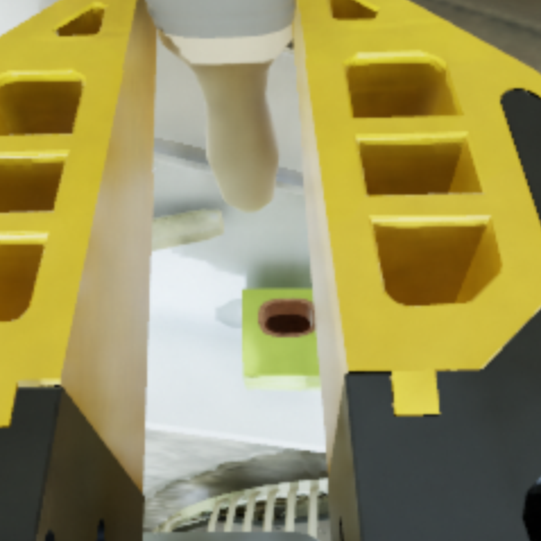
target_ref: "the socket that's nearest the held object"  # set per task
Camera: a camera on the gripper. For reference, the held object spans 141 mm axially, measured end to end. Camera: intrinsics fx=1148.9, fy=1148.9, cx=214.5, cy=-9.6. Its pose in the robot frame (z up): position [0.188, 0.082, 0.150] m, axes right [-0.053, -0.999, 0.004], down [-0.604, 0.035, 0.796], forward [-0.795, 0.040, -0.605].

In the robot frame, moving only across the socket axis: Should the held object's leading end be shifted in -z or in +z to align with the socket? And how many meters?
+z, 0.0026 m
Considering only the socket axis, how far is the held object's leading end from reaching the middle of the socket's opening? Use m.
Hard to tell from nearly end-on: probably 0.1230 to 0.1590 m. A look from the side would help.
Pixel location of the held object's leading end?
(249, 202)
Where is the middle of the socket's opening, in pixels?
(288, 317)
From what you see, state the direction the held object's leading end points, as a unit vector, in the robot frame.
[-0.98, -0.01, -0.21]
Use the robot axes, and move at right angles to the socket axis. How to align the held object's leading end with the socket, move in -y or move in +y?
-y
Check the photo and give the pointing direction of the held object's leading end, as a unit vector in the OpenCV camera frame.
[0.06, 0.43, 0.90]
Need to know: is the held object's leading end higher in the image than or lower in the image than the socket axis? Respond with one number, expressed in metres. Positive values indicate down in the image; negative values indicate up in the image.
-0.0025
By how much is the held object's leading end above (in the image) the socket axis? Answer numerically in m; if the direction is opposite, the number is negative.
0.0025
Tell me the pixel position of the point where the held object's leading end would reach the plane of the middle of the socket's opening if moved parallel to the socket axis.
(259, 309)
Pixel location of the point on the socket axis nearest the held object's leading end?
(292, 214)
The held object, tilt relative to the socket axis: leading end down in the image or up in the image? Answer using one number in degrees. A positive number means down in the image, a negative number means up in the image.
1
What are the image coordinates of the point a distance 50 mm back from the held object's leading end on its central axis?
(238, 120)
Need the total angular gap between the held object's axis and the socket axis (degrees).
1°
